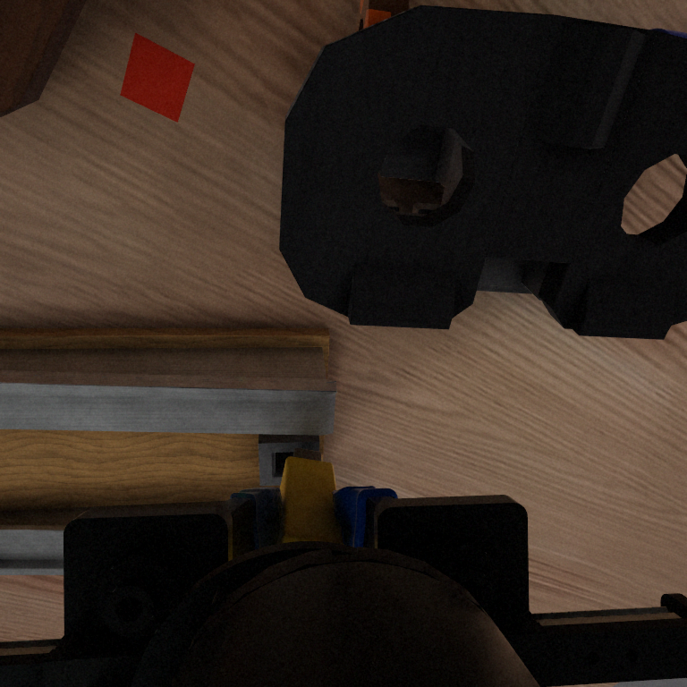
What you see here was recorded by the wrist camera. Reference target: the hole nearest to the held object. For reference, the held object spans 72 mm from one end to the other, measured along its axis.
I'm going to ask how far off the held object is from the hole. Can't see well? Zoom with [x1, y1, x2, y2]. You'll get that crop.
[240, 400, 400, 560]
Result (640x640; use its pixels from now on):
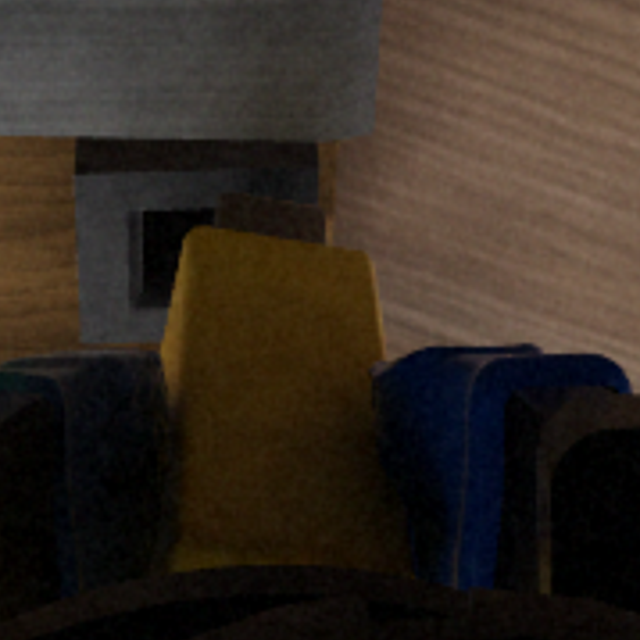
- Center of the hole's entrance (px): (197, 258)
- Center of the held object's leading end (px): (261, 236)
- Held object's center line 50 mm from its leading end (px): (268, 498)
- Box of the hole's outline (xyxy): [131, 209, 262, 306]
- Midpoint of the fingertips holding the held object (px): (271, 451)
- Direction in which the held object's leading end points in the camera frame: [-0.09, -0.23, 0.97]
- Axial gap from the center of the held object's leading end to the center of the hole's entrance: 4.3 mm
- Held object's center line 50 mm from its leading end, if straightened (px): (283, 630)
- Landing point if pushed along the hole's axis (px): (260, 209)

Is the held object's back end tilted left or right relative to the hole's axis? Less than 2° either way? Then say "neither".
neither

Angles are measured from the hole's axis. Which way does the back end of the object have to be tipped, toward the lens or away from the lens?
Away from the lens

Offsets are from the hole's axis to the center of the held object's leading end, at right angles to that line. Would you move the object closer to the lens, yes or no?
No

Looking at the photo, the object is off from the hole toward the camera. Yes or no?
Yes

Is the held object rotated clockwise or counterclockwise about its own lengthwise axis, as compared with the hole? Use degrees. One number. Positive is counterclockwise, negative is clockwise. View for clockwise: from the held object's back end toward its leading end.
-11

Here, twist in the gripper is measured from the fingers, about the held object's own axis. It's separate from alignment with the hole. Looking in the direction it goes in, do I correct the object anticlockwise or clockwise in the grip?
anticlockwise

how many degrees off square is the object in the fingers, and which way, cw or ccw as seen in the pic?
12° cw

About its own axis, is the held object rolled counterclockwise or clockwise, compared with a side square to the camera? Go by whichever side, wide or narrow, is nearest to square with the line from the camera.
Clockwise
